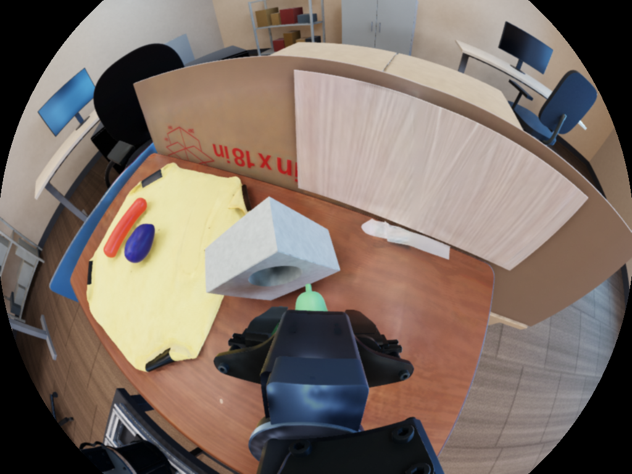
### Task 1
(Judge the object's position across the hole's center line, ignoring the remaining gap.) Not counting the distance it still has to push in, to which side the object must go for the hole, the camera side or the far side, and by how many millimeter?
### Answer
To the camera side, 3.7 mm.
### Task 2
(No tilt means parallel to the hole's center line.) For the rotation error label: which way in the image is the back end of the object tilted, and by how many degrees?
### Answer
Left, 7°
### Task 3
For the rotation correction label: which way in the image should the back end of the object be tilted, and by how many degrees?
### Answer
Right, 7°
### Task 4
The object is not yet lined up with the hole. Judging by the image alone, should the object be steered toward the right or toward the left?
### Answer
Toward the left
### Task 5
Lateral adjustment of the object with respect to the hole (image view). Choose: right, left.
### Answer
Left
